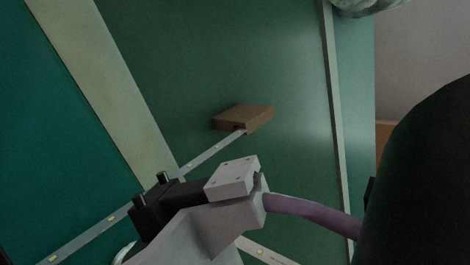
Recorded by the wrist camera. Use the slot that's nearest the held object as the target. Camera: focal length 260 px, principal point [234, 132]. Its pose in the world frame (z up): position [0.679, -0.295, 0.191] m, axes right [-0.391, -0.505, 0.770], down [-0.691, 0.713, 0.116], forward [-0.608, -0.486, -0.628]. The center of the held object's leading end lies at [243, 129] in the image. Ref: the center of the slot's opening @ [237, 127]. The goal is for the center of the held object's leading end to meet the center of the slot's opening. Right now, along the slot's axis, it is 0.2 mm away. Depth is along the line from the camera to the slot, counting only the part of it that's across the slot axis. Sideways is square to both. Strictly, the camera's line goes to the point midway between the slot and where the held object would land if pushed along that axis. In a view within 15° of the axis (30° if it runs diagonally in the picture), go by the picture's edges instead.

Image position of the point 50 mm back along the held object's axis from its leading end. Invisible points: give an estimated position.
[208, 151]

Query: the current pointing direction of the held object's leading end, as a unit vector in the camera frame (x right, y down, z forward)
[0.62, -0.38, 0.68]

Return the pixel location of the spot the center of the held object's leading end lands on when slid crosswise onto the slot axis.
[237, 127]

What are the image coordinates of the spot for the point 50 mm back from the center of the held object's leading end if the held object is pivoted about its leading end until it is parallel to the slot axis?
[208, 151]

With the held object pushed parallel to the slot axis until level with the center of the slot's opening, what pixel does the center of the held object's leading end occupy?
[243, 129]

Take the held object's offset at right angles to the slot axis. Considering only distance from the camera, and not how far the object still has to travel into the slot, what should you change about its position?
Move it farther from the camera

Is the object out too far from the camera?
No

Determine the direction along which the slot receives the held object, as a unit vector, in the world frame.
[-0.39, -0.92, 0.00]

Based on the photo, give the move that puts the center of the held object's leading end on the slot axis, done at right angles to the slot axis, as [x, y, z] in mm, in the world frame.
[1.4, -0.6, -7.1]

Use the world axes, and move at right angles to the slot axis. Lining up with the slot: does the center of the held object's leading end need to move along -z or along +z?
-z

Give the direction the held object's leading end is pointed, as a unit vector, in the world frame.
[-0.40, -0.92, 0.01]

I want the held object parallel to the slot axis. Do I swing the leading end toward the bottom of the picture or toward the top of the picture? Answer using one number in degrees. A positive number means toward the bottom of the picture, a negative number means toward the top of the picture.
-1

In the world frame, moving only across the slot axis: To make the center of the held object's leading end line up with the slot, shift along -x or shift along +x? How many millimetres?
+x, 1.4 mm

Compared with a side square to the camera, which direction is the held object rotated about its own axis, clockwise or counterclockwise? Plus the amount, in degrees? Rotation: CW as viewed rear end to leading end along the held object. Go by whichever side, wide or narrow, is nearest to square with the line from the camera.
Hard to tell from this view: somewhere between 42° clockwise and 9° clockwise. A closer look or another angle would help.
